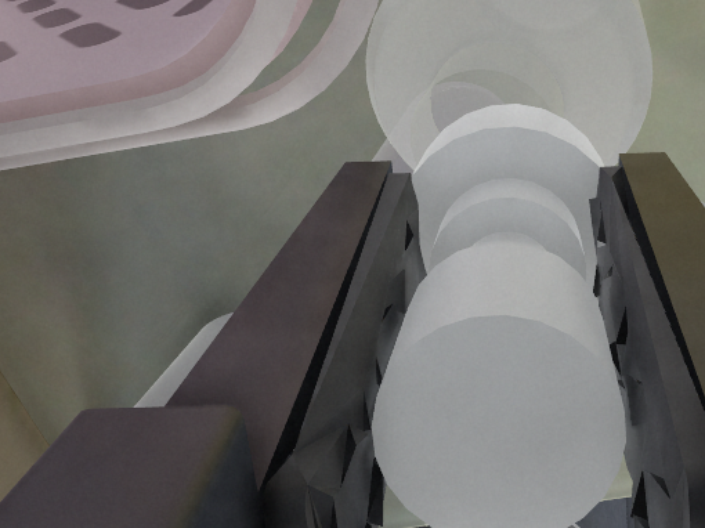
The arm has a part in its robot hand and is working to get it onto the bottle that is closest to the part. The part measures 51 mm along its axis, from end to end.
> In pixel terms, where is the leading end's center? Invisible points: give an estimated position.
(511, 200)
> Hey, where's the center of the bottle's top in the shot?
(497, 105)
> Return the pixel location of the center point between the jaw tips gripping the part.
(507, 236)
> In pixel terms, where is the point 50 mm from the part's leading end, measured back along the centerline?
(492, 454)
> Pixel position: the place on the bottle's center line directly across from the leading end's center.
(481, 147)
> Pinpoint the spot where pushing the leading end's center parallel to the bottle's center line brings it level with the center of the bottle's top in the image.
(522, 152)
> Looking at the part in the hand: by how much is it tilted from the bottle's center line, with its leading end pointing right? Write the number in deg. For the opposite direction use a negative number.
-2
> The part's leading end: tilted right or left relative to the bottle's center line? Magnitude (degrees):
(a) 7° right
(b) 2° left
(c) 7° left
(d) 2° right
b
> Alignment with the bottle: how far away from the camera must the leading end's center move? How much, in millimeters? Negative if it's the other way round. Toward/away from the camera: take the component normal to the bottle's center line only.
-5.9
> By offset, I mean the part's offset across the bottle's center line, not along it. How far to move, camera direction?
5.9 mm toward the camera.
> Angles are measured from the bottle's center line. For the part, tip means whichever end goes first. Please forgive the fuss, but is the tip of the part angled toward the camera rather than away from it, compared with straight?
No
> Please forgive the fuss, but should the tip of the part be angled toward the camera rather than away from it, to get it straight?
Yes
